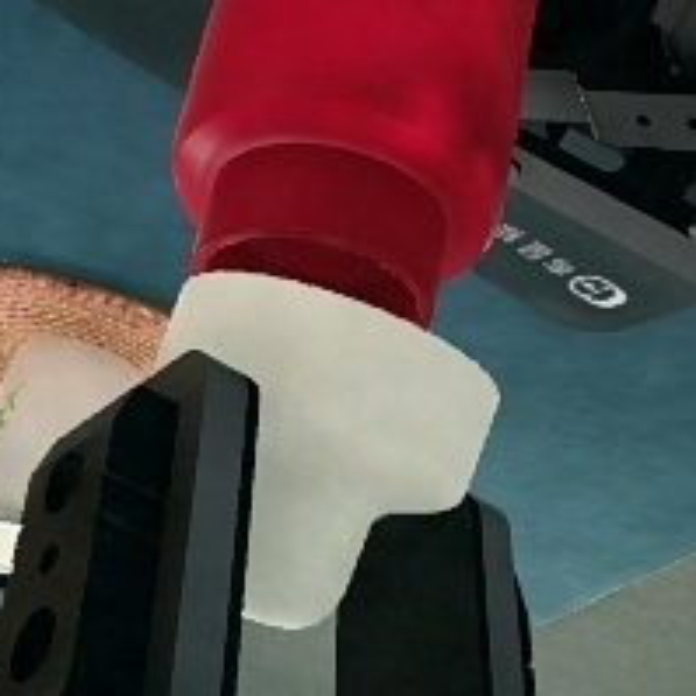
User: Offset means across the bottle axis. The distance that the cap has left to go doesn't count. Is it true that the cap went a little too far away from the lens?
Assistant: No

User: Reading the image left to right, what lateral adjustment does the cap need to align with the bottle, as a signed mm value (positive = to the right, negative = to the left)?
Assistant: -4.6 mm

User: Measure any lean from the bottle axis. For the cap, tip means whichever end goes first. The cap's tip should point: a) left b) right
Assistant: a

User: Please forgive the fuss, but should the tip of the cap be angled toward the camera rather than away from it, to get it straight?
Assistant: No

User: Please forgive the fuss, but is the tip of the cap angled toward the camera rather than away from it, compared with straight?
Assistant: Yes

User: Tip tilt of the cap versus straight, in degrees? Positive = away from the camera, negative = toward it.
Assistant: -11°
